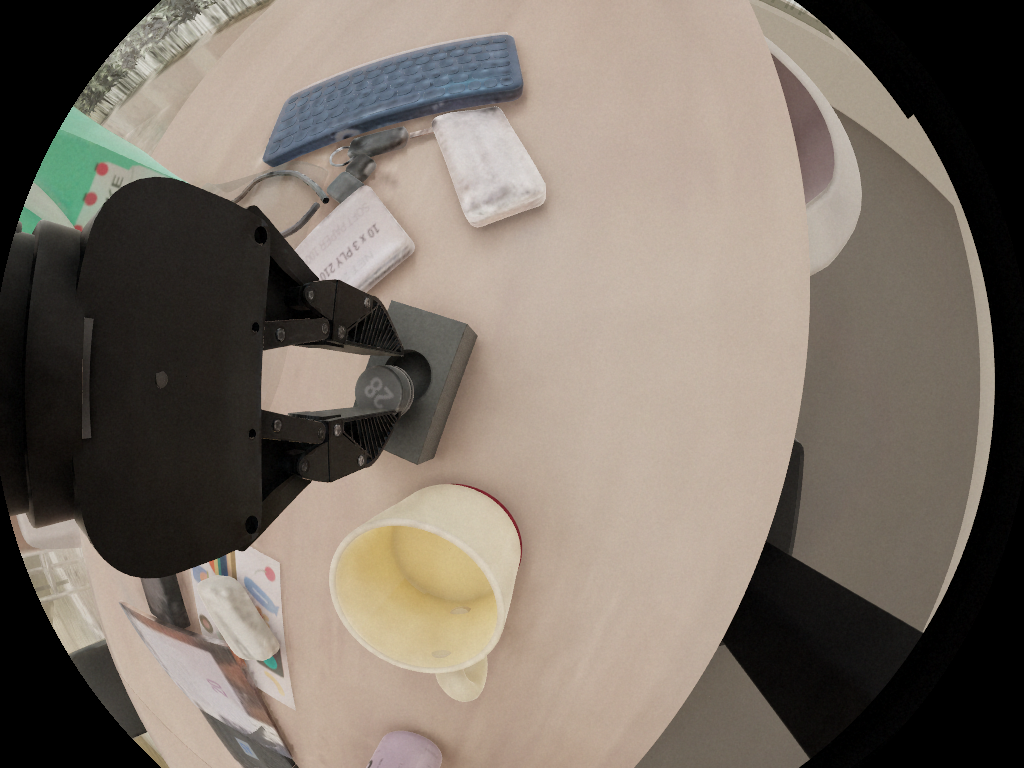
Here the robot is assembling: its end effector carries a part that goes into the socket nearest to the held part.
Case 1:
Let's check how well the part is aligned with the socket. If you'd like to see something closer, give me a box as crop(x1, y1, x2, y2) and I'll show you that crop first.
crop(310, 350, 480, 520)
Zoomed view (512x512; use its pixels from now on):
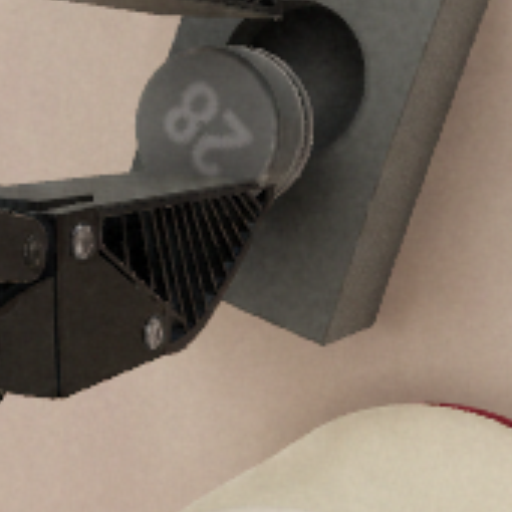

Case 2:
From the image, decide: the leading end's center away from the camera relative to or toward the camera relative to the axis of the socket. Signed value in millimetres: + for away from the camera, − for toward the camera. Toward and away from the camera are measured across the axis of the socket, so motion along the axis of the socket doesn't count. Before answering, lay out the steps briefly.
Leading end at (240, 126), socket at (289, 78)
Gap along the axis ≈ 9.9 mm
Pushed straight in, it lands at (260, 129)
Its miss has a component of 18.5 px away from the camera
Scale that way ≈ 4.52 px/mm
Offset = 18.5 / 4.52 = 4.1 mm
=> 4.1

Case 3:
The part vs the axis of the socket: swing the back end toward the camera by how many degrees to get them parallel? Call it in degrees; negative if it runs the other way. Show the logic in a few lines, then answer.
If it were straight, the part would be seen about 25° from end-on
It's seen about 24° from end-on
Its back end leans 25 - 24 = 1° toward the camera, so its leading end points away from the camera
=> -1

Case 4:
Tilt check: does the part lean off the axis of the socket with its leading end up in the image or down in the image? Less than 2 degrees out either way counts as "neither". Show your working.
Leading end at (240, 126)
10 mm back along its center line: (219, 127)
If it were straight, that would be at (218, 123)
The difference has a component of 3.8 px down in the image
At about 5.45 px/mm, that's 3.8 / 5.45 = 0.7 mm
Its back end leans asin(0.7 / 10) = 4° that way, so its leading end points up in the image
=> up

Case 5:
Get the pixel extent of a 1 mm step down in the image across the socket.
5.0
